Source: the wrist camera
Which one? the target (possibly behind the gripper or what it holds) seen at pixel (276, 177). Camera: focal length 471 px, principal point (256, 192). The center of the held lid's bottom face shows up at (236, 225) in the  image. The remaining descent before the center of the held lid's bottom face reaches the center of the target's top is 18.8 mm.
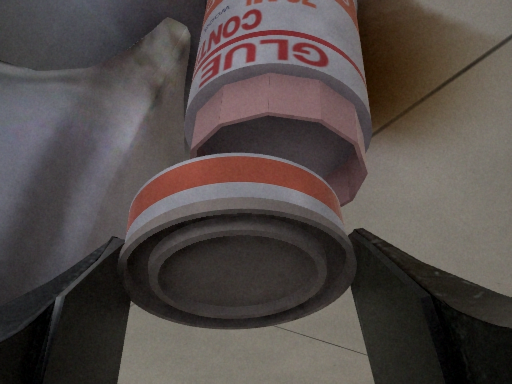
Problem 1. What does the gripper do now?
Swing the held lid's rear end 6.0 deg left and 3.8 deg away from the camera, pivoting on its leading end. Shift the held lid 12.3 mm right and 2.9 mm toward the camera. Then push it straight on.
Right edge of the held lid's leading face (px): (340, 222)
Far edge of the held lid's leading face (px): (237, 278)
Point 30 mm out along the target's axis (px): (274, 254)
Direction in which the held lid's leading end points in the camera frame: [-0.06, -0.77, 0.64]
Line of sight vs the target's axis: 52.0 deg
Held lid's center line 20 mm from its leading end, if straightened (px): (232, 282)
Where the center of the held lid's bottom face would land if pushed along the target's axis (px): (240, 180)
